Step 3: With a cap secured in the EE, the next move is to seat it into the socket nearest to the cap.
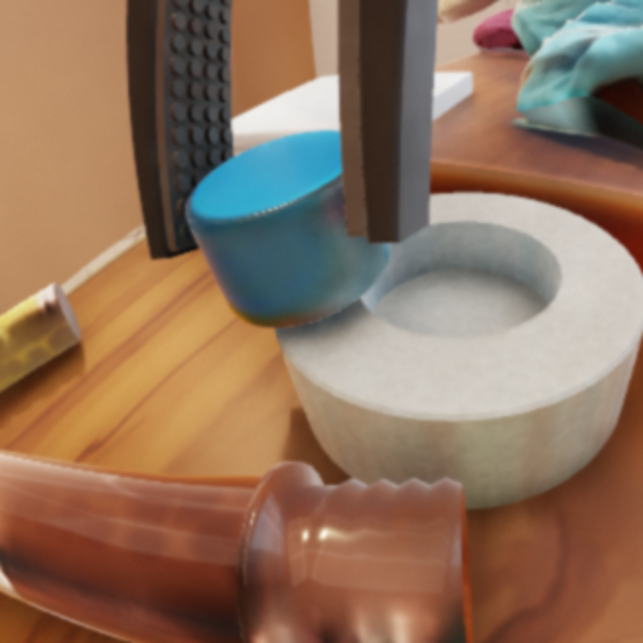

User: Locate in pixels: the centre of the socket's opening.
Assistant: [459, 269]

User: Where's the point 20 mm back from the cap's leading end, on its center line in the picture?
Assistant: [273, 171]

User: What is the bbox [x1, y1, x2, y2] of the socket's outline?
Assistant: [357, 221, 561, 337]

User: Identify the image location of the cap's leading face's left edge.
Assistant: [228, 288]

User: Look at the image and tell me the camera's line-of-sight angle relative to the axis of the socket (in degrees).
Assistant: 56.7°

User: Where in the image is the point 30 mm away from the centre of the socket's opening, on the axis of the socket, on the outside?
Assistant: [454, 108]

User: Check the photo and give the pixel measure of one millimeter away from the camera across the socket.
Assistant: 3.1

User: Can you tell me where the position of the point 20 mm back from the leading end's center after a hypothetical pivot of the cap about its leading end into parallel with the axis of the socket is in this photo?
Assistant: [285, 165]

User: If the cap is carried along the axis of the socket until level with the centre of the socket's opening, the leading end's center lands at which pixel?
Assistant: [309, 280]

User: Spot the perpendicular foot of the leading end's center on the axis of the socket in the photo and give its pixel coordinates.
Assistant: [458, 256]

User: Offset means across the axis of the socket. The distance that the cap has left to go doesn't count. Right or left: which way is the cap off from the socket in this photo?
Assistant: It's off to the left.

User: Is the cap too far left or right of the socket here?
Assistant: left

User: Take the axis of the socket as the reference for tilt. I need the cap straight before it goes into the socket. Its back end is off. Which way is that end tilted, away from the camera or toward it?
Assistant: Toward the camera.

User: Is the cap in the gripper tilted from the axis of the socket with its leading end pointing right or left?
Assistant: Right

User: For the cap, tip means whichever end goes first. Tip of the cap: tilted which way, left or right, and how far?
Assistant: 5.2° to the right
